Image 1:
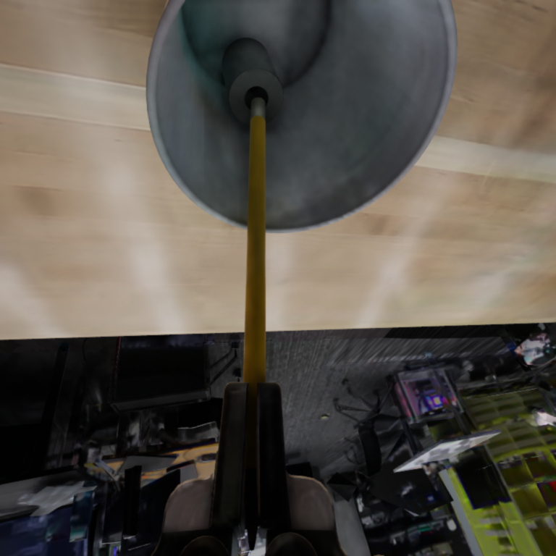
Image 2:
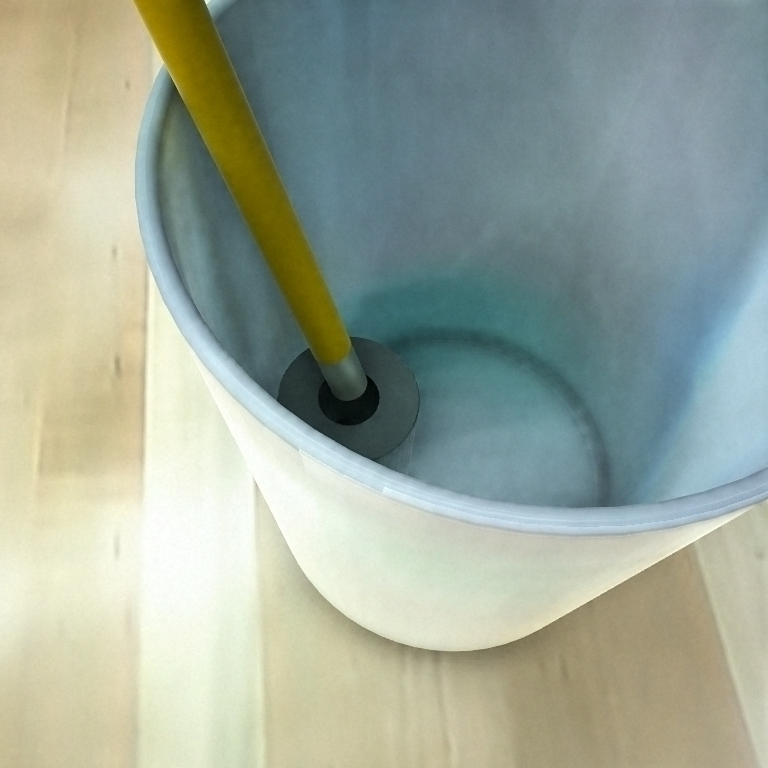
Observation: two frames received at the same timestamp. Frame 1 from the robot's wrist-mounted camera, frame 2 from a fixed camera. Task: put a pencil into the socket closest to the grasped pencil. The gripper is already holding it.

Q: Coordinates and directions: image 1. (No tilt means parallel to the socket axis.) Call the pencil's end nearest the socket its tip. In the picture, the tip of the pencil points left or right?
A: right
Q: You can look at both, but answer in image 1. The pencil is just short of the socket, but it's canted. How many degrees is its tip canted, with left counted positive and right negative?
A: -12°
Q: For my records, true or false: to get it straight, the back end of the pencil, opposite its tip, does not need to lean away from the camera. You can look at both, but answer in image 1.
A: True
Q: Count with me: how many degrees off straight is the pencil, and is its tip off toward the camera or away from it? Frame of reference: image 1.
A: 9 degrees, toward the camera.
